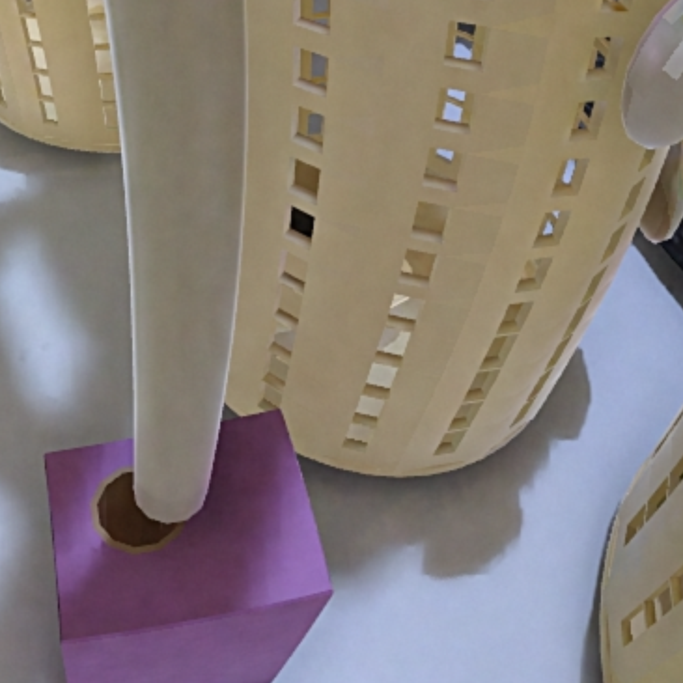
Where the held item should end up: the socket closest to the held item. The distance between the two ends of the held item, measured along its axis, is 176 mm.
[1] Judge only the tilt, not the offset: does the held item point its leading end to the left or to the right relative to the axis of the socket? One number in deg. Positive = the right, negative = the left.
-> 0
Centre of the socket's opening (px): (139, 507)

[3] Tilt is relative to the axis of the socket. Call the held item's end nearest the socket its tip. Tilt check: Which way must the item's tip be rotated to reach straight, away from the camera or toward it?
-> The tip must be rotated 2° away from the camera.

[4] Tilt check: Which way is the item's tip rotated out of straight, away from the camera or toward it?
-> The tip is rotated 2° toward the camera.

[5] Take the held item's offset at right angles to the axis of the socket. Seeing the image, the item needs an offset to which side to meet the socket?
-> The left

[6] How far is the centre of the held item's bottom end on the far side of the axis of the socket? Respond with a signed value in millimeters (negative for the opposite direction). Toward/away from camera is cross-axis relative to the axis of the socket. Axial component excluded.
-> -1.1
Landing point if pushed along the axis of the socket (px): (167, 517)
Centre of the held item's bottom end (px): (169, 497)
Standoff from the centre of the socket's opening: 4.6 mm
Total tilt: 2 deg
